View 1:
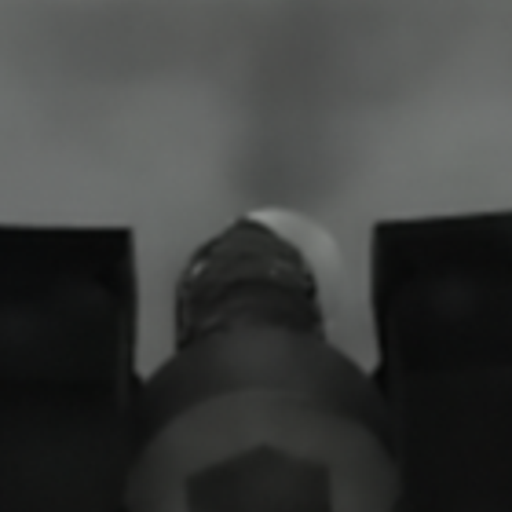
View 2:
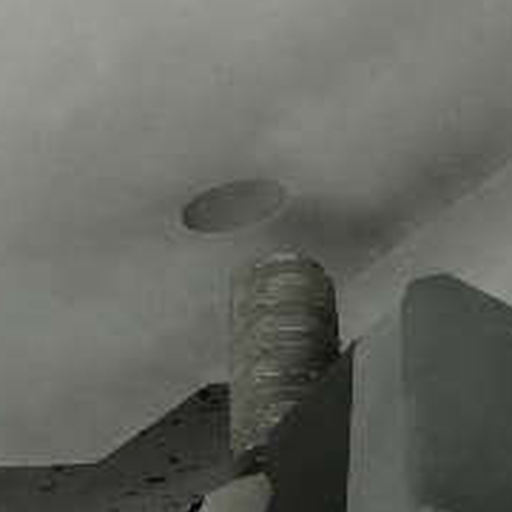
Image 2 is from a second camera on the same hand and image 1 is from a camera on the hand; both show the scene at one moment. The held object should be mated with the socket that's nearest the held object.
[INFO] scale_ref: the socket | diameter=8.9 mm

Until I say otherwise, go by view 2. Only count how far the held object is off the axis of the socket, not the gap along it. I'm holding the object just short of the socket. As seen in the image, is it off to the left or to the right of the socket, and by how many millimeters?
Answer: To the right, 2 mm

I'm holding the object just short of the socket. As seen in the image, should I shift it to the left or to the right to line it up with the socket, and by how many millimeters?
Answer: To the left, 2 mm

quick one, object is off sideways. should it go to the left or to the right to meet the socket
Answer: to the left

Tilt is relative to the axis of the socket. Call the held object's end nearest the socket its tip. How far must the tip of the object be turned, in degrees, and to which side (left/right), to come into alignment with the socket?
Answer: 9 degrees, left

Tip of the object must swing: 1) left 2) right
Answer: 1

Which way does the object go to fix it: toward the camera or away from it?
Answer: Away from the camera, 3 mm.

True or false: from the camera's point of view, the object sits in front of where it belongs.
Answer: True

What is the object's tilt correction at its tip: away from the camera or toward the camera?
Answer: The tip needs 21° toward the camera.
